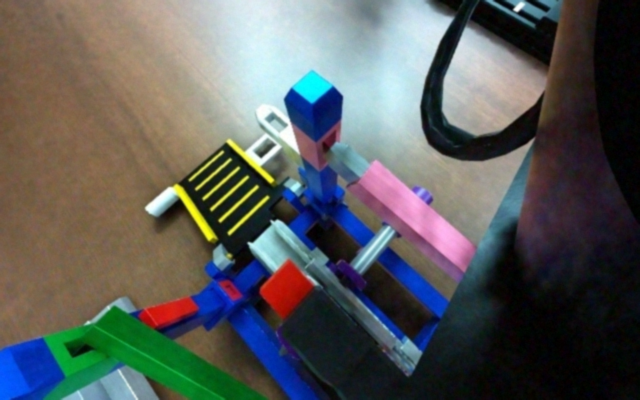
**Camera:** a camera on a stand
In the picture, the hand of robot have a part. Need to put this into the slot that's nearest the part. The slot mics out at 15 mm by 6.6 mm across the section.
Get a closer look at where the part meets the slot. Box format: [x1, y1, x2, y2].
[270, 60, 460, 250]
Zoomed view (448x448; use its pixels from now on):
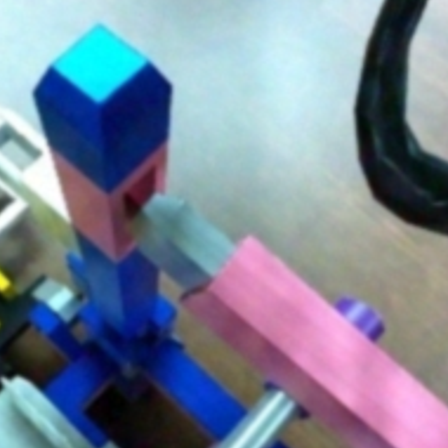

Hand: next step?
Swing the part's back end 18° toward the viewer, pivoting on its leading end. Shift the part 5 mm away from the viewer. Then push it straight in.

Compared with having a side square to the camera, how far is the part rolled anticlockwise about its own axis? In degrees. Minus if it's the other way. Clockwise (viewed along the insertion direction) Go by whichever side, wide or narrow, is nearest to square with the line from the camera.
-20

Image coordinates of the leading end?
[140, 210]

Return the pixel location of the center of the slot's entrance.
[139, 208]

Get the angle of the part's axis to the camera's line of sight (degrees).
89°

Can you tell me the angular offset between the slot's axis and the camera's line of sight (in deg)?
71°

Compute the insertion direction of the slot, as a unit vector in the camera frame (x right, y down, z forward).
[-0.71, -0.67, 0.21]

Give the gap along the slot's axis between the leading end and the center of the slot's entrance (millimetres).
2 mm

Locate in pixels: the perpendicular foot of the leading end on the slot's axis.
[149, 216]

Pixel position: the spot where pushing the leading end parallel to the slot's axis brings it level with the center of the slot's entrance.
[129, 201]
